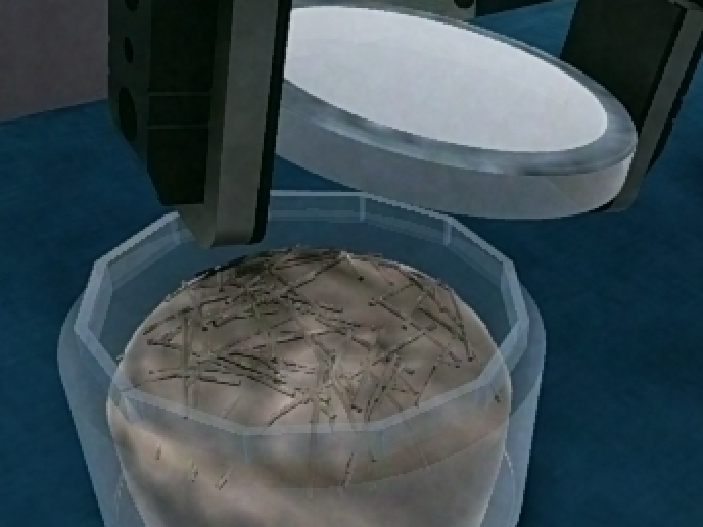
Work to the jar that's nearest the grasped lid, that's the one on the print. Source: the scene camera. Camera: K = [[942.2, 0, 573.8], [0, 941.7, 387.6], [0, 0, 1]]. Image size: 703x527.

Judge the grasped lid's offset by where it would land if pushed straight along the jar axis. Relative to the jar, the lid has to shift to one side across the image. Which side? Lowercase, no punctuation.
left

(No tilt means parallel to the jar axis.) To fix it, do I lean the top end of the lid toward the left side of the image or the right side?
Left side

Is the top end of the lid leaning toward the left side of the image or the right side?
Right side

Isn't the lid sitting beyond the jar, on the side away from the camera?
Yes

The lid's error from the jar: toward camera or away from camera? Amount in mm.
Away from camera, 32.8 mm.

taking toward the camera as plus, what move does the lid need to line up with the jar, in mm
+32.8 mm

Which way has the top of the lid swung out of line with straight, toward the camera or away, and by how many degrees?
Away from the camera, 3°

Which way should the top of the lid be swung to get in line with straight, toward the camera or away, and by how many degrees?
Toward the camera, 3°
